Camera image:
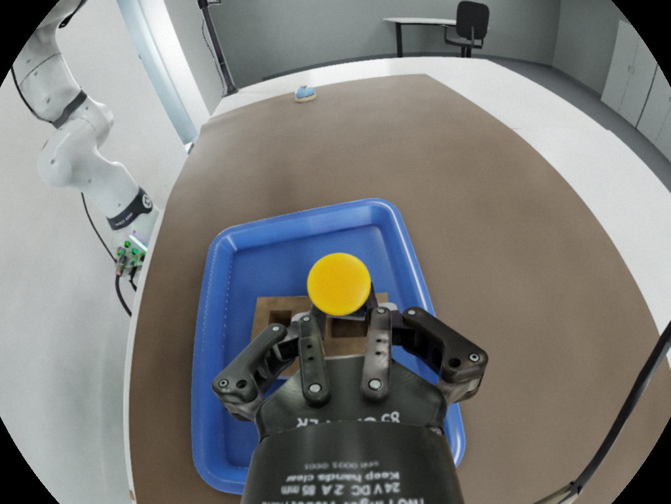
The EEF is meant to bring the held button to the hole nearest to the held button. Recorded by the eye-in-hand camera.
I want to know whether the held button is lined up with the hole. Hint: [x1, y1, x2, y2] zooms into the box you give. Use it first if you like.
[250, 210, 440, 400]
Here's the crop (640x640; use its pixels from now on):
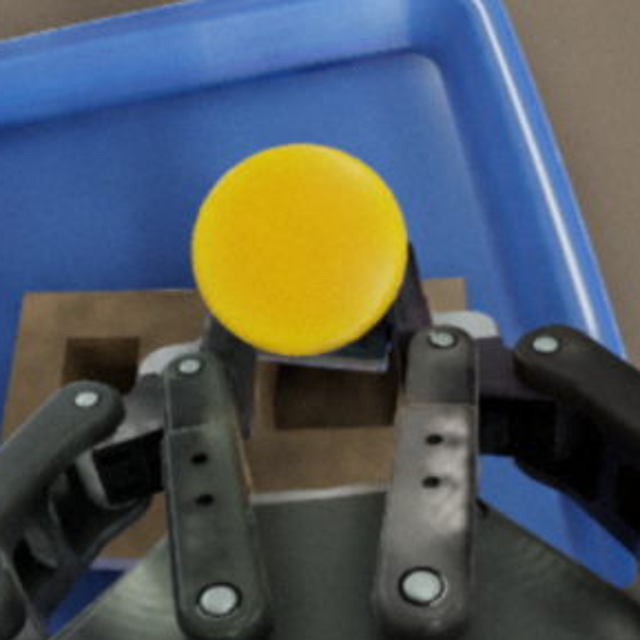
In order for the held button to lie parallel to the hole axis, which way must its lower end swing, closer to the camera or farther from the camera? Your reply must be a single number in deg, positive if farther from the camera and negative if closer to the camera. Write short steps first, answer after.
If it were straight, the held button would be seen about 24° from end-on
It's seen about 10° from end-on
Its rear end leans 24 - 10 = 14° closer to the camera, so its lower end points farther from the camera
Answer: -14
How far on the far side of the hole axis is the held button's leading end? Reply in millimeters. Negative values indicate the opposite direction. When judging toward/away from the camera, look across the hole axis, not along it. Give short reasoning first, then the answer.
Lower end at (329, 313), hole at (328, 371)
Gap along the axis ≈ 27.5 mm
Pushed straight in, it lands at (339, 351)
Its miss has a component of 16.0 px farther from the camera
Scale that way ≈ 3.24 px/mm
Offset = 16.0 / 3.24 = 4.9 mm
Answer: 4.9
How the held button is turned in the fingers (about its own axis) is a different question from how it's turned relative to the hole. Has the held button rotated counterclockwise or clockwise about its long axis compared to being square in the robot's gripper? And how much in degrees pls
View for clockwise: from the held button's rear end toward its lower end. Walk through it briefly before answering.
Across its lower end, its midline runs from (262, 307) to (396, 319)
Square in the fingers, that would run from (262, 321) to (396, 305)
So it's rolled about 13° clockwise
Answer: Clockwise, 13°
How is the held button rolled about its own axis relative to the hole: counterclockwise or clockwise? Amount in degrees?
Clockwise, 7°
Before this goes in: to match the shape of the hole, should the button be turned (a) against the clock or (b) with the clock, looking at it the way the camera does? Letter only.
a
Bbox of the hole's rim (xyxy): [255, 314, 402, 429]
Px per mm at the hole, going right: 3.5
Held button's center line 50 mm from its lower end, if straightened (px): (303, 217)
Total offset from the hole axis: 6.7 mm
